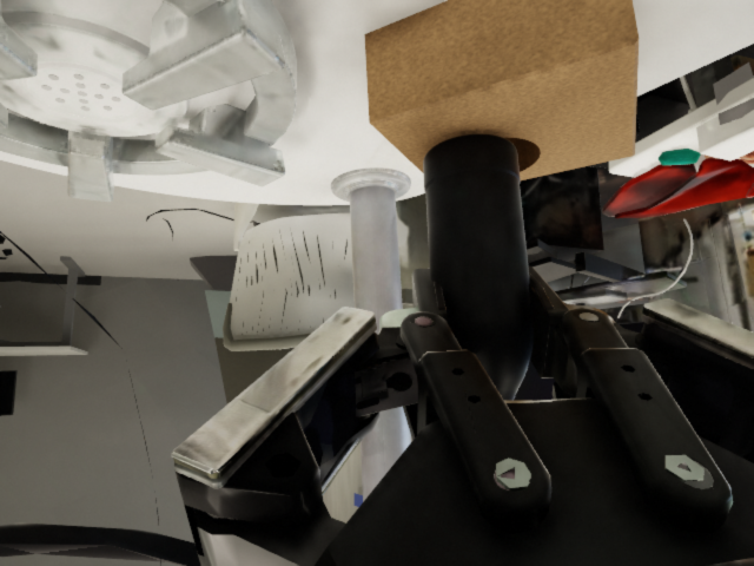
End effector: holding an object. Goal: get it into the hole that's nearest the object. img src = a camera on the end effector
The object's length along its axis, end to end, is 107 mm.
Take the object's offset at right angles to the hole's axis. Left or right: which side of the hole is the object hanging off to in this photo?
left

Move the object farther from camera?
Yes

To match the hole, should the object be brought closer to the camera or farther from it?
Farther
